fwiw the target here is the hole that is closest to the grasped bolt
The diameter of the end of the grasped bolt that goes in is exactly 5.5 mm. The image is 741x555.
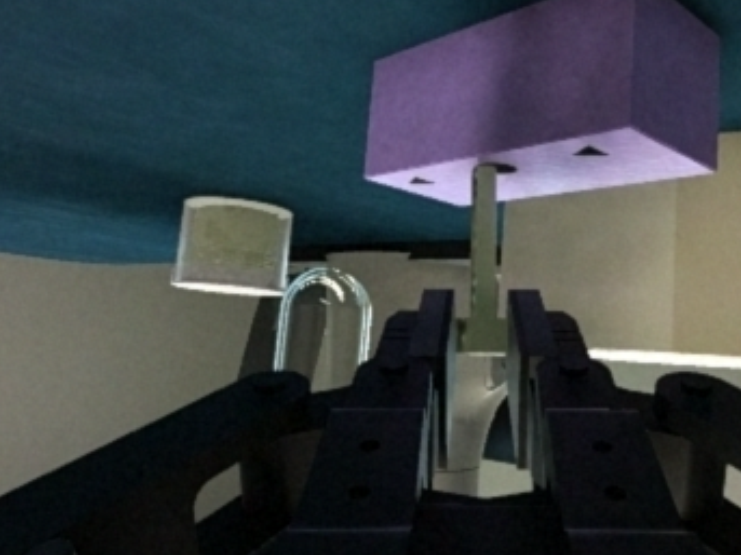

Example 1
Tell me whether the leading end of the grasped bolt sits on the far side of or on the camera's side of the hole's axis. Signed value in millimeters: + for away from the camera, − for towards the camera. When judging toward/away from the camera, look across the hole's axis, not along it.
-2.8

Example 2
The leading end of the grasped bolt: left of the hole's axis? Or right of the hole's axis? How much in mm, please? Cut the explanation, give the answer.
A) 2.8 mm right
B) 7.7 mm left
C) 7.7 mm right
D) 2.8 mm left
D

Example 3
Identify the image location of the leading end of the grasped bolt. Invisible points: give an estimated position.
[484, 168]

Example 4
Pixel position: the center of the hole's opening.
[496, 168]

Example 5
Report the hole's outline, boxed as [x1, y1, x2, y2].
[476, 162, 517, 173]

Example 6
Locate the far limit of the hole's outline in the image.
[496, 173]

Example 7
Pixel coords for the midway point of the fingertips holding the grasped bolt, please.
[481, 343]

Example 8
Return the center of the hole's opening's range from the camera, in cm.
16.9 cm

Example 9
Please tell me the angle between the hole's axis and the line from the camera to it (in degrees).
74.9

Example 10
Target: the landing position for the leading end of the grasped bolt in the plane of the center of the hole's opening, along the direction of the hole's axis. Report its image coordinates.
[484, 164]

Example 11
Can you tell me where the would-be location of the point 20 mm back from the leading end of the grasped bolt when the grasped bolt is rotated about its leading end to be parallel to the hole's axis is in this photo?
[478, 255]
